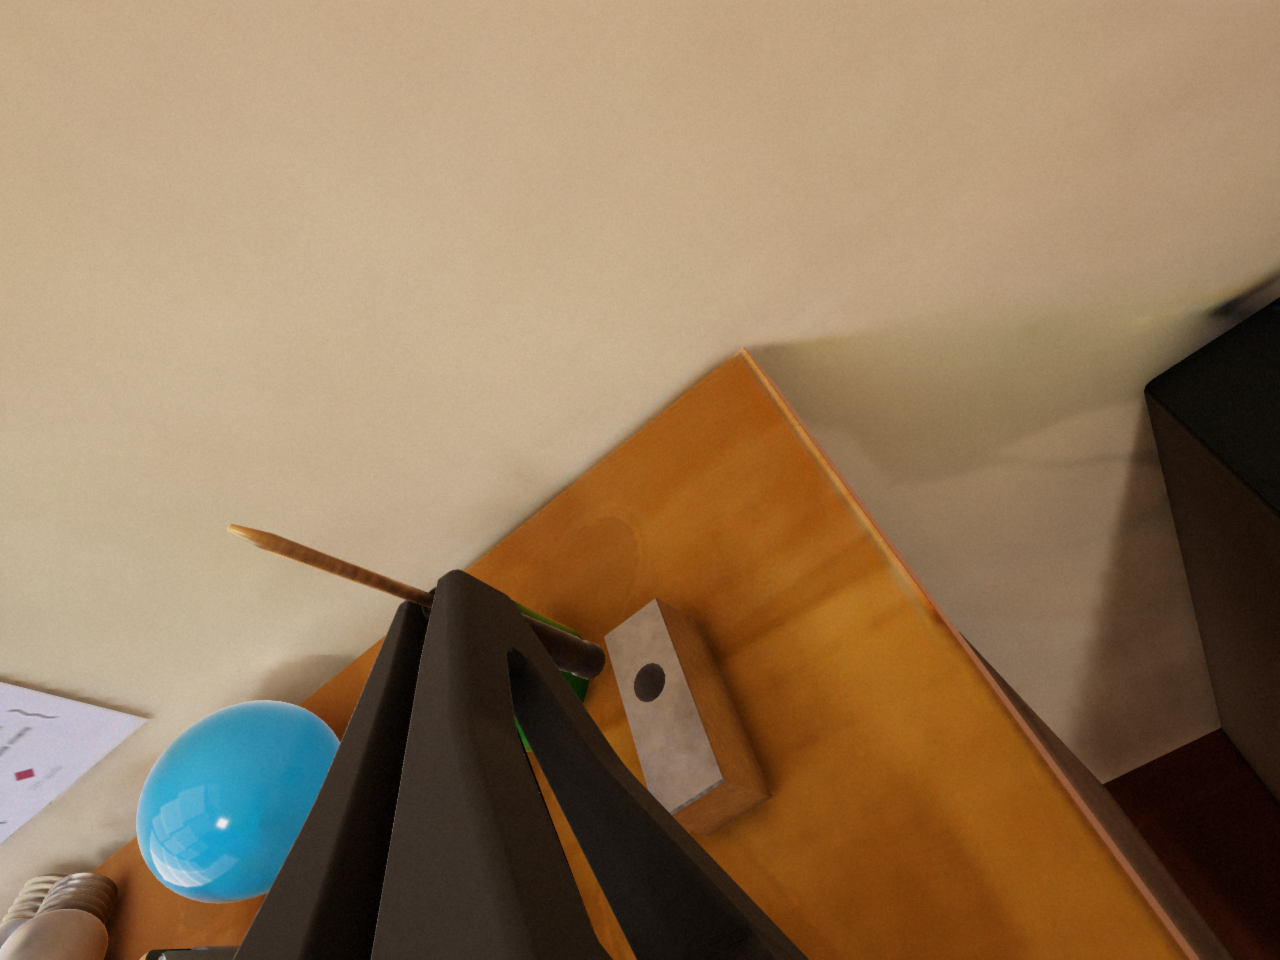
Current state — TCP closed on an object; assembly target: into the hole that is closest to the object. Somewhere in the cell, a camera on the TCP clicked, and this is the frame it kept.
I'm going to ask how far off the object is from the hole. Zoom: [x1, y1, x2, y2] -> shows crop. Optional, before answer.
[490, 580, 680, 770]
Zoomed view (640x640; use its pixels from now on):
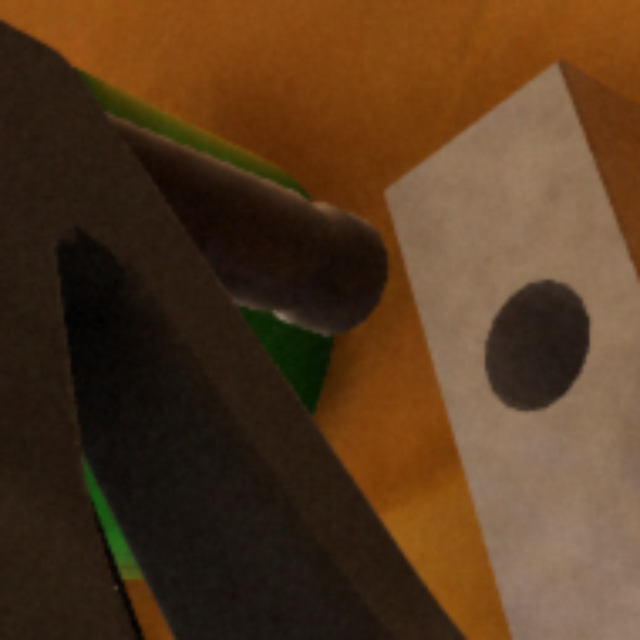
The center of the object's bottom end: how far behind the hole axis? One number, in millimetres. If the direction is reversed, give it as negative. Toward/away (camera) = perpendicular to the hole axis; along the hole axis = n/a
0
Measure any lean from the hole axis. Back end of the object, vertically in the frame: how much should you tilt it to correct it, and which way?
2.0°, up
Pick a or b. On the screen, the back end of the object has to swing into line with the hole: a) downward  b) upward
b
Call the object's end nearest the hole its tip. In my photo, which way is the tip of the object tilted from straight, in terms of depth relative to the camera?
Away from the camera
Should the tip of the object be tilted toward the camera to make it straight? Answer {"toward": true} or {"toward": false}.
{"toward": true}
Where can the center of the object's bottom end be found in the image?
[342, 276]
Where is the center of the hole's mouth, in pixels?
[536, 344]
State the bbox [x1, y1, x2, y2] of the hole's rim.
[485, 279, 589, 412]
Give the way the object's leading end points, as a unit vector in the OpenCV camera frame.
[0.47, 0.41, 0.78]
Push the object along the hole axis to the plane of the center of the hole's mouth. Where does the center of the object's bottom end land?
[528, 360]
